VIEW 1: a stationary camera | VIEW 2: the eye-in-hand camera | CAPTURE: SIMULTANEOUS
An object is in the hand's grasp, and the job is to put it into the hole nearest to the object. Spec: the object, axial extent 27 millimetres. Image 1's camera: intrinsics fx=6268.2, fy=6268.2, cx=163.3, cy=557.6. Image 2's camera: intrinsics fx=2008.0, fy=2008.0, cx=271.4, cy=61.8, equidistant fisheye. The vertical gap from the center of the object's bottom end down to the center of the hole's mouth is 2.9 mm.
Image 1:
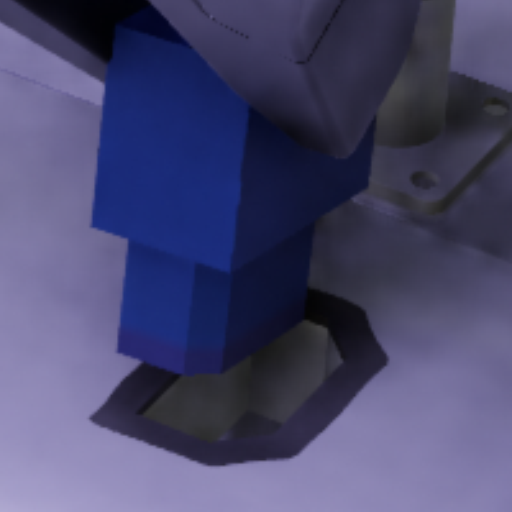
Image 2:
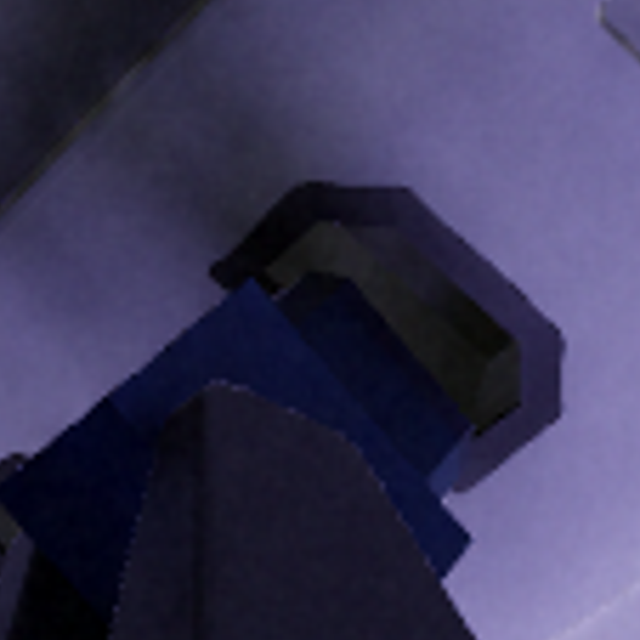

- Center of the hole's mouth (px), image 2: (404, 326)
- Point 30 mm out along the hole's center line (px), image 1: (277, 43)
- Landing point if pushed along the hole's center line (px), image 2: (382, 356)
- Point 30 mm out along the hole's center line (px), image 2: (277, 619)
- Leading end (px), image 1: (216, 332)
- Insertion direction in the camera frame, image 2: [0.28, -0.42, 0.86]
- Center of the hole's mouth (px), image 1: (253, 371)

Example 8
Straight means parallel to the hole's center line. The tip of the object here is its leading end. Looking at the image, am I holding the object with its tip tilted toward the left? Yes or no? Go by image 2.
No

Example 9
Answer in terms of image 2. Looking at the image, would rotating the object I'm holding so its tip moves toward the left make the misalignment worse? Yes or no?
No
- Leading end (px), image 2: (372, 380)

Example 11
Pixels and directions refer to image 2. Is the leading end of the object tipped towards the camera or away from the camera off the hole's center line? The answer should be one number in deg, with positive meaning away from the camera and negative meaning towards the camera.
1.2
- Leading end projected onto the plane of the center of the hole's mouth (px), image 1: (214, 363)

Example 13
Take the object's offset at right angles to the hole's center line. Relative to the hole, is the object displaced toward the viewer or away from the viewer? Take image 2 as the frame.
Away from the viewer

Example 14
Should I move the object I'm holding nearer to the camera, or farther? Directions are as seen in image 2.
I should move it nearer.
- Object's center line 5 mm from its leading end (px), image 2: (338, 414)
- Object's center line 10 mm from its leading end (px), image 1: (230, 211)
